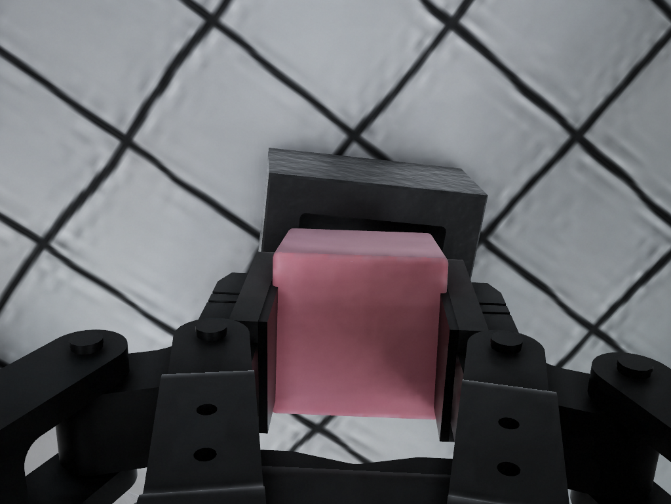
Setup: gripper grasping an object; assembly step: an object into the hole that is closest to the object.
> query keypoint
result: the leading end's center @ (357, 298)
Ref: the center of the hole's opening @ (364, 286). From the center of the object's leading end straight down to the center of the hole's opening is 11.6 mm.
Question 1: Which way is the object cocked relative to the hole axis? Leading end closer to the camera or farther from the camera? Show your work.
If it were straight, the object would be seen about 25° from end-on
It's seen about 13° from end-on
Its back end leans 25 - 13 = 12° closer to the camera, so its leading end points farther from the camera
=> farther

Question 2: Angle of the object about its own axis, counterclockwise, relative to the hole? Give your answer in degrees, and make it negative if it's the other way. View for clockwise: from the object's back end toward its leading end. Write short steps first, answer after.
Across its leading end, its midline runs from (287, 295) to (428, 300)
Matched to the hole, that would run from (287, 289) to (427, 307)
So it's rolled about 5° counterclockwise
=> 5

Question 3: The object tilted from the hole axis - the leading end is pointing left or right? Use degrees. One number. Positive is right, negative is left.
3

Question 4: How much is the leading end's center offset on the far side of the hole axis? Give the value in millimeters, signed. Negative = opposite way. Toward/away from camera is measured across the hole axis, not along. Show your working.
Leading end at (357, 298), hole at (364, 286)
Gap along the axis ≈ 11.6 mm
Pushed straight in, it lands at (352, 279)
Its miss has a component of 10.7 px closer to the camera
Scale that way ≈ 3.72 px/mm
Offset = 10.7 / 3.72 = 2.9 mm
=> -2.9
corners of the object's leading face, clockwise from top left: (288, 227), (432, 232), (425, 367), (285, 361)
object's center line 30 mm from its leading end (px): (357, 334)
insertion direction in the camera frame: [-0.09, -0.35, 0.93]
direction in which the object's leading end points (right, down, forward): [0.03, -0.17, 0.98]
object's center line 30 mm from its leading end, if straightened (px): (375, 360)
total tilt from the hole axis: 12°
